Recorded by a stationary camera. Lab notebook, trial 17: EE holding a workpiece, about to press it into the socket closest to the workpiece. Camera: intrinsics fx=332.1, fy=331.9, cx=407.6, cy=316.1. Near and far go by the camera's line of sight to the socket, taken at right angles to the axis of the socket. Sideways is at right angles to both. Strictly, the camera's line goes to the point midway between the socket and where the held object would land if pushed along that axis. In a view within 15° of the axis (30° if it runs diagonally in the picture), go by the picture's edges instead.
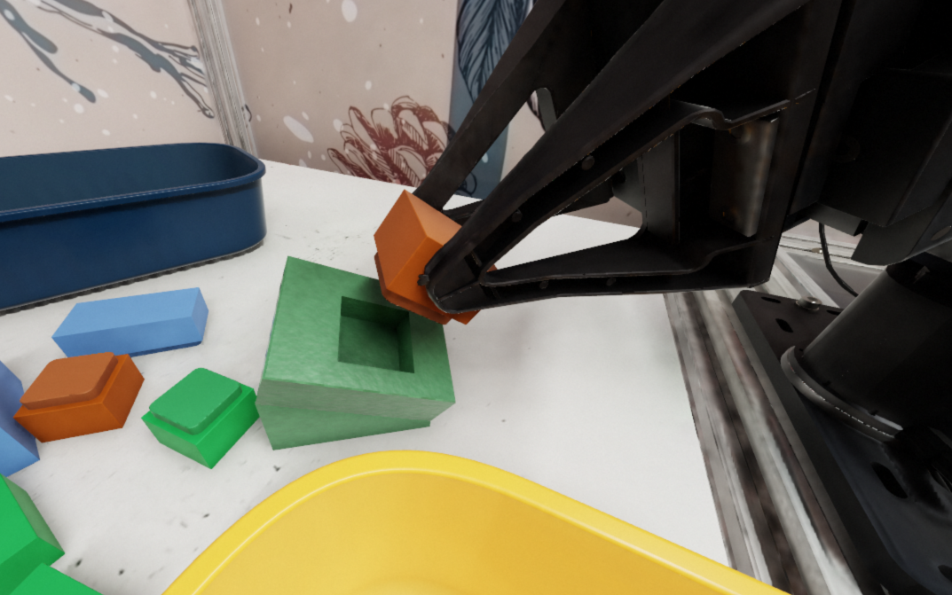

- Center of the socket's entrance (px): [377, 333]
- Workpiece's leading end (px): [409, 289]
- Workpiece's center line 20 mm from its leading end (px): [445, 244]
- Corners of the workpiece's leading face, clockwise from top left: [372, 253], [429, 281], [448, 328], [382, 300]
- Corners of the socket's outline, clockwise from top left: [341, 295], [408, 311], [414, 373], [337, 361]
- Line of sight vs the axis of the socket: 40°
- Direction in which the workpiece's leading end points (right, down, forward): [-0.57, 0.68, 0.46]
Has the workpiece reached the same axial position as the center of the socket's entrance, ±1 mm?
No
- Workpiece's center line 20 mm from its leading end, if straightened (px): [438, 248]
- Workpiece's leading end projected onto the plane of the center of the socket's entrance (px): [370, 345]
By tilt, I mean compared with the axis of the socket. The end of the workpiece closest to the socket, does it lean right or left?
It leans left.
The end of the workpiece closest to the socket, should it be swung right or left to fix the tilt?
It should be swung right.
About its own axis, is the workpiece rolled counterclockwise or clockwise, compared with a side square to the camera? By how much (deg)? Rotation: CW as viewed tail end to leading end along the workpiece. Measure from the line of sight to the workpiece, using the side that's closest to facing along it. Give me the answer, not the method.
Counterclockwise, 32°
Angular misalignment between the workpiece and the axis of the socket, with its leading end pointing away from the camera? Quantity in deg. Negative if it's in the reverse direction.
-17
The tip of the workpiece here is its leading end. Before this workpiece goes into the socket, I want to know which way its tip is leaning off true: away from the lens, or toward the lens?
Toward the lens
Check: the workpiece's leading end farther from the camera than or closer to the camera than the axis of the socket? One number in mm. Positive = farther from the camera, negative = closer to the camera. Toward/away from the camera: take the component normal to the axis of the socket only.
-7.5
